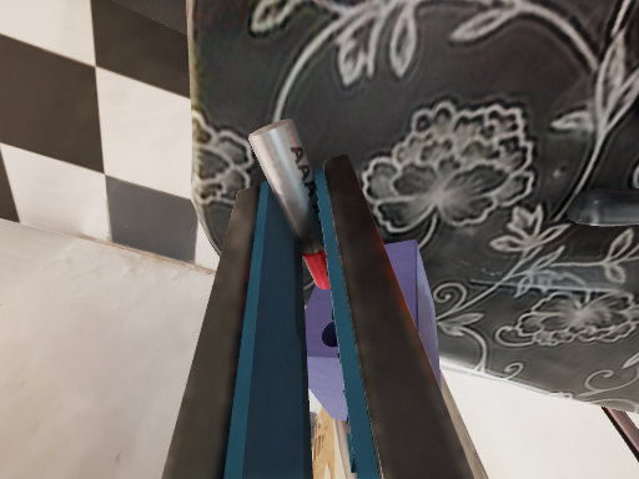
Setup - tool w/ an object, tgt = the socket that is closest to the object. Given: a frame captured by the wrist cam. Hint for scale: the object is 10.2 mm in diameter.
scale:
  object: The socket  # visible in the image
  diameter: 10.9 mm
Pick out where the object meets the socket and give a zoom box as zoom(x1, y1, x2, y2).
zoom(220, 140, 460, 380)
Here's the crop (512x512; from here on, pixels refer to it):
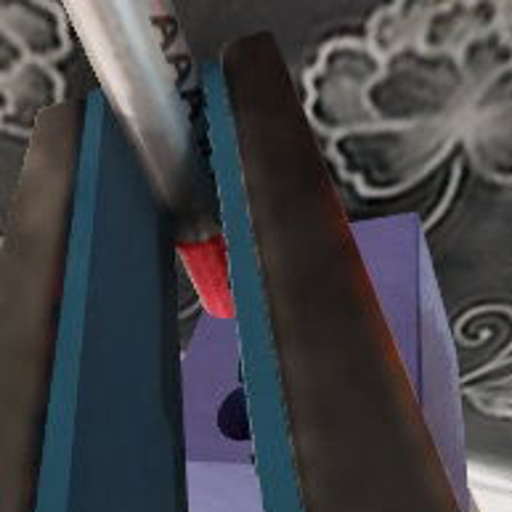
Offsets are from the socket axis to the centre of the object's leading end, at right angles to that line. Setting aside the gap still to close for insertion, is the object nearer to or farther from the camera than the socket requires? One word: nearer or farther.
nearer
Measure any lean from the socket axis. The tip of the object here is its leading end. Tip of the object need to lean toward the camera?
Yes
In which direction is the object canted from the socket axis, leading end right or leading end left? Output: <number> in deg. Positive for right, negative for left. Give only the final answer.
-3
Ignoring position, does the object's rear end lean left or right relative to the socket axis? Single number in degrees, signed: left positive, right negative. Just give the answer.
-3
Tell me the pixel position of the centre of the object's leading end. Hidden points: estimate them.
(241, 299)
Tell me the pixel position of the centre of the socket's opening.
(248, 410)
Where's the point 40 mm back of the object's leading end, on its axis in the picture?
(122, 12)
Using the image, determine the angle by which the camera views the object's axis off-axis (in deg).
52°
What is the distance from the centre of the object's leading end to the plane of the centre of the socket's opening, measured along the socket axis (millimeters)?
21.9 mm
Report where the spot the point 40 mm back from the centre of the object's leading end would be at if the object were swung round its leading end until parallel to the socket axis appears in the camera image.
(102, 20)
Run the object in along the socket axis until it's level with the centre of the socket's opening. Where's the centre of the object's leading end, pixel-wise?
(292, 401)
